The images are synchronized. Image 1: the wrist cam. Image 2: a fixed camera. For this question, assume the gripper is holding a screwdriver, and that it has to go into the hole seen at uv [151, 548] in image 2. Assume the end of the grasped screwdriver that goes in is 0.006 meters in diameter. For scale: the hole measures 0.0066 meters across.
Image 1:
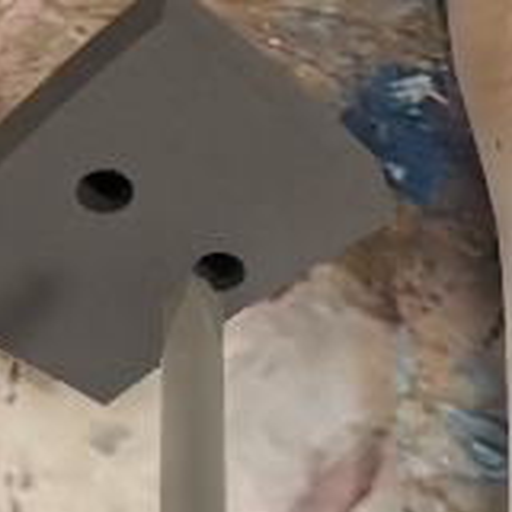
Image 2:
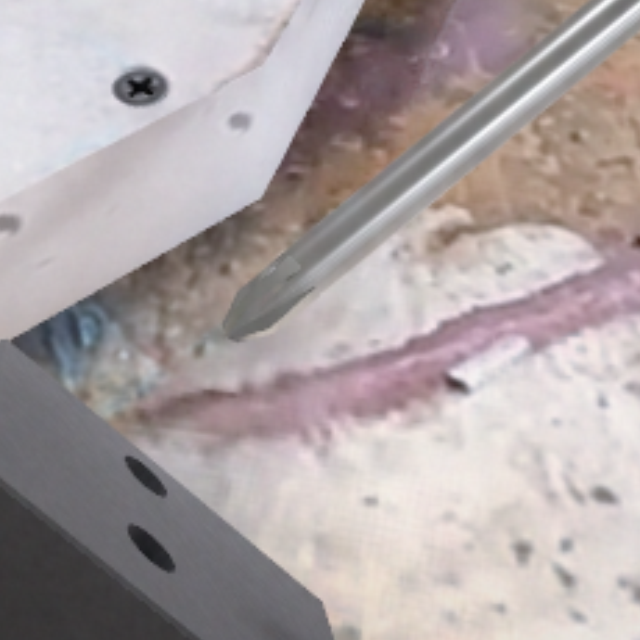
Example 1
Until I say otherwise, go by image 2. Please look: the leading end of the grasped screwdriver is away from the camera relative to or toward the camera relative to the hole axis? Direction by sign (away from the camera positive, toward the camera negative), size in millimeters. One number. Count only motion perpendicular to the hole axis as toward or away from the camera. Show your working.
Image 2: leading end at [227, 335], hole at [151, 548]
Image 1: leading end at [193, 278], hole at [104, 191]
Let g be the gap along the axis, d the offset away from image 2's camera, and s the offset to the right in image 2
s ≈ -9.0 mm
In image 2 it looks 20.5 mm out along the axis: 0.96 g + 0.29 d + 0.01 s = 20.5
In image 1 it looks 9.5 mm across the axis (right is positive): 0.59 d - 0.8 s = 9.5
Solving: g = 20.3 mm, d = 3.9 mm
=> 3.9

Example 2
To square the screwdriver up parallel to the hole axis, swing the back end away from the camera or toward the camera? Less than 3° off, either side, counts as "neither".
toward
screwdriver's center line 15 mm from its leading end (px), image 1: [192, 395]
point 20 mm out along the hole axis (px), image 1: [94, 285]
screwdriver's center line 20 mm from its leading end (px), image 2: [375, 213]
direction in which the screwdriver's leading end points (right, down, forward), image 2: [-0.77, 0.62, -0.12]
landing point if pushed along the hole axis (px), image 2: [95, 477]
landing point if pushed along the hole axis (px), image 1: [191, 183]
